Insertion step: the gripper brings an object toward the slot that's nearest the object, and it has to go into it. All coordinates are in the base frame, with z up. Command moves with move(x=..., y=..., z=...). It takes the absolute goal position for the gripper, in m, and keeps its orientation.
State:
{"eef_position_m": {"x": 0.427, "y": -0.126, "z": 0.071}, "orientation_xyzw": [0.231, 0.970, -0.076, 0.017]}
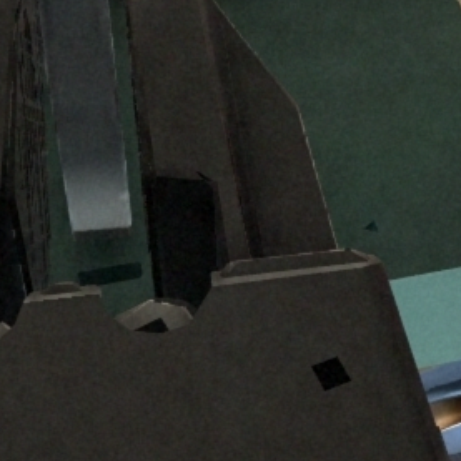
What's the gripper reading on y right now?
-0.126
